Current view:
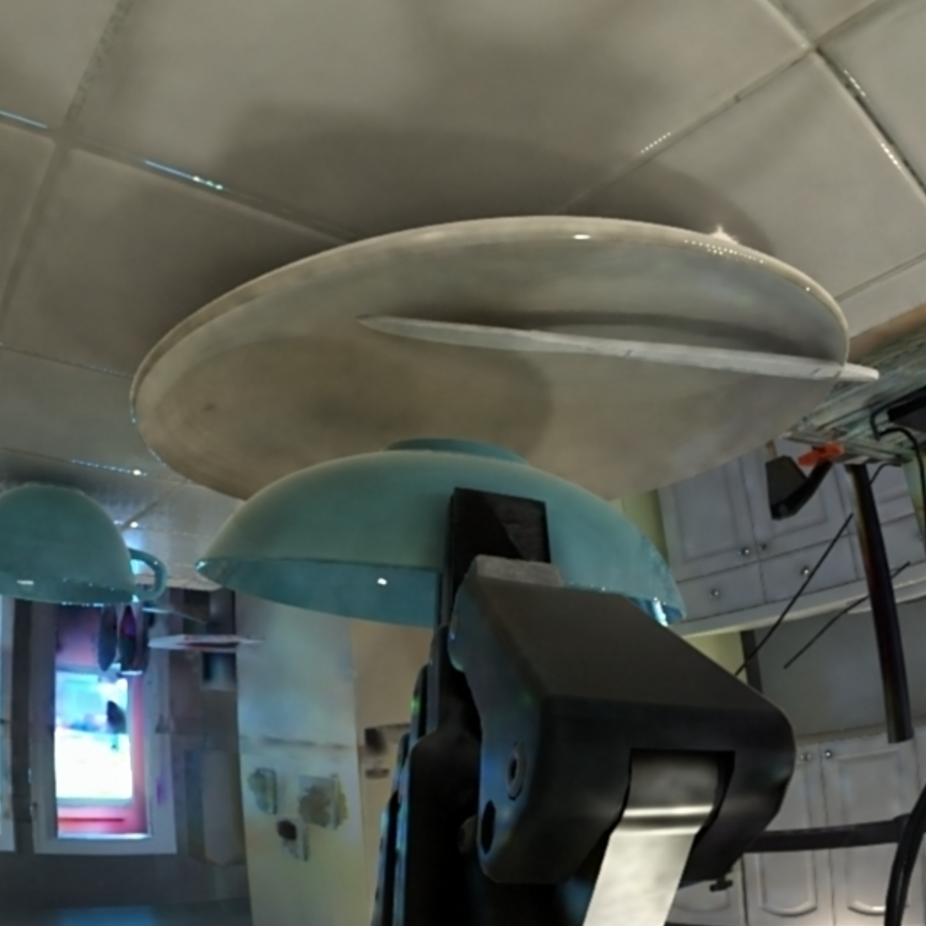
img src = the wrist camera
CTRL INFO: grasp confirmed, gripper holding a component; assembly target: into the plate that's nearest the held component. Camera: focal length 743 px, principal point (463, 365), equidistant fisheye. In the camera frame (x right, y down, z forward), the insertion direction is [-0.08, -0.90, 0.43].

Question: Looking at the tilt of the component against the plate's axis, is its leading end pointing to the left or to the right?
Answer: Right
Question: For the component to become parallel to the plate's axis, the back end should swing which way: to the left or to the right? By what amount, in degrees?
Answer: Right, 9.4°
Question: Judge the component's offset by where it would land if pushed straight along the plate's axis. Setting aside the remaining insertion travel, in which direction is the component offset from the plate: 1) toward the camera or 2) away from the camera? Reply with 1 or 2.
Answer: 2
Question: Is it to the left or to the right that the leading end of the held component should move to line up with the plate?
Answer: Right
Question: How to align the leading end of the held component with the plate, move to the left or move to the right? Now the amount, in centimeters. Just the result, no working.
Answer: Right, 1.4 cm
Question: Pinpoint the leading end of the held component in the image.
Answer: (453, 464)
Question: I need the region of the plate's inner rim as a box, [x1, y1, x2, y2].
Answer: [142, 239, 836, 520]
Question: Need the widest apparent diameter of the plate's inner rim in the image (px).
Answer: 696 px
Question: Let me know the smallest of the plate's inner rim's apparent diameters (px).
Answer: 272 px
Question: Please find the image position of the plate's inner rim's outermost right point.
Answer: (811, 404)
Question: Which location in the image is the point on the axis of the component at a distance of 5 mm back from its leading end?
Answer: (452, 479)
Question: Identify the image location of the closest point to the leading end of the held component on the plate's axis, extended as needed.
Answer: (496, 452)
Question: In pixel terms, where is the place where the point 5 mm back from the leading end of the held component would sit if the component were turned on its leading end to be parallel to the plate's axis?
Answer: (454, 479)
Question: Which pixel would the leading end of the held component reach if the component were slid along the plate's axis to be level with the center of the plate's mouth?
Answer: (452, 450)
